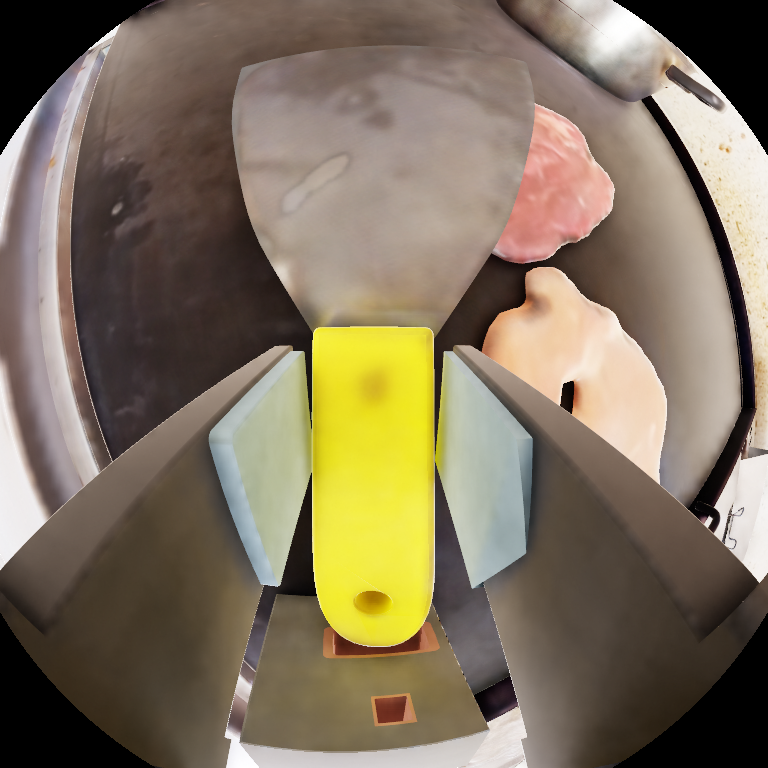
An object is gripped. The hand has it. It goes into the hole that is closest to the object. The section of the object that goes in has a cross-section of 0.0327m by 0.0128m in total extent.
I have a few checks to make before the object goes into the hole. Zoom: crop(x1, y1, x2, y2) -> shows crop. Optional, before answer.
crop(140, 290, 550, 700)
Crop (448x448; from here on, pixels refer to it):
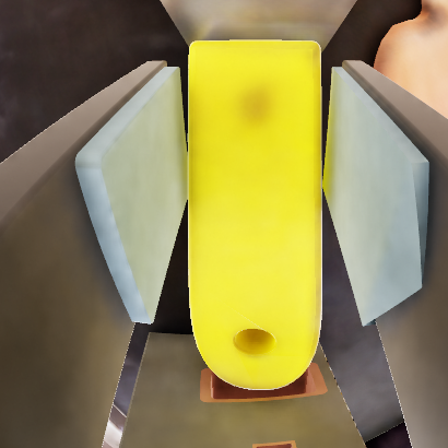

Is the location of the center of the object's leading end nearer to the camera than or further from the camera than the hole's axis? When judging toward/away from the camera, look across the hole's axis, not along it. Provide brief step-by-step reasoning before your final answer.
Leading end at (257, 376), hole at (262, 383)
Gap along the axis ≈ 4.4 mm
Pushed straight in, it lands at (257, 385)
Its miss has a component of 1.9 px nearer to the camera
Scale that way ≈ 2.07 px/mm
Offset = 1.9 / 2.07 = 0.9 mm
Answer: Nearer

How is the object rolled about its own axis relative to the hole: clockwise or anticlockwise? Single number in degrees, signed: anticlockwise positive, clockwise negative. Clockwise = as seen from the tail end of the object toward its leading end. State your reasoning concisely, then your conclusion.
Across its leading end, its midline runs from (236, 375) to (278, 377)
Matched to the hole, that would run from (236, 378) to (278, 375)
So it's rolled about 10° clockwise
Answer: -10

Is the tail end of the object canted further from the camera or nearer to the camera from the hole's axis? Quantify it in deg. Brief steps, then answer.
If it were straight, the object would be seen about 43° from end-on
It's seen about 36° from end-on
Its tail end leans 43 - 36 = 7° nearer to the camera, so its leading end points further from the camera
Answer: 7° nearer

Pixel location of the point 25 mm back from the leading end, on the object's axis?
(256, 327)

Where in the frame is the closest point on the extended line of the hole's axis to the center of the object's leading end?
(262, 375)

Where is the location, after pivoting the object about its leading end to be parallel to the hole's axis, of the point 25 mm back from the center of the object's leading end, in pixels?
(258, 320)

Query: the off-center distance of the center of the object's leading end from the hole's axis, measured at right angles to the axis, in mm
1.9
